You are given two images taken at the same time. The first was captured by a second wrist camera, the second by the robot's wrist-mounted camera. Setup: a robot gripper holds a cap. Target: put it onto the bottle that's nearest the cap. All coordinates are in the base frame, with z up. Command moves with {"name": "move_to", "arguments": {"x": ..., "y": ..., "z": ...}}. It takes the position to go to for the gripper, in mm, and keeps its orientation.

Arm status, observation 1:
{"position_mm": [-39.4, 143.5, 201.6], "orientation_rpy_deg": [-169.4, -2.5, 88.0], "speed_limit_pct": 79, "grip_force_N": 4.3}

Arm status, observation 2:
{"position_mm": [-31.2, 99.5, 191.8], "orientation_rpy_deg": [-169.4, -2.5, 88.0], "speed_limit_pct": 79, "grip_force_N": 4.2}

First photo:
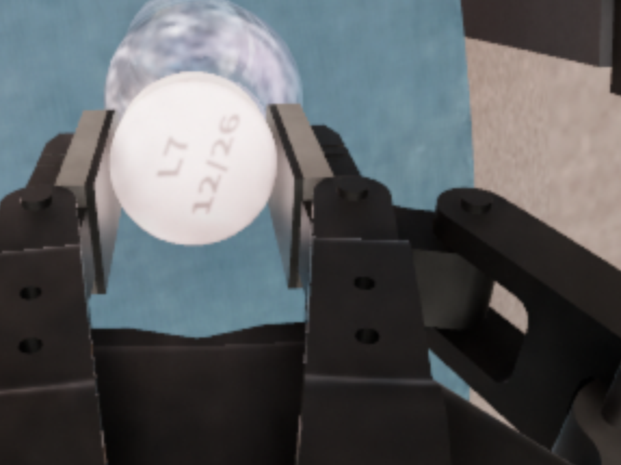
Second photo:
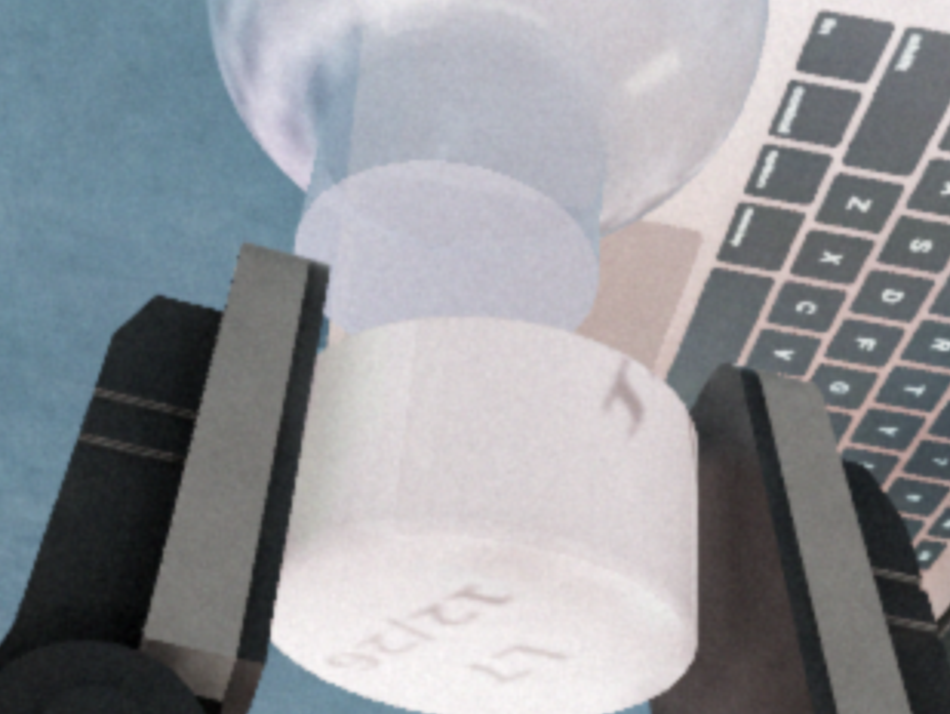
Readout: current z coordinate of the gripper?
191.8 mm

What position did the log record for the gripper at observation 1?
[-39.4, 143.5, 201.6]
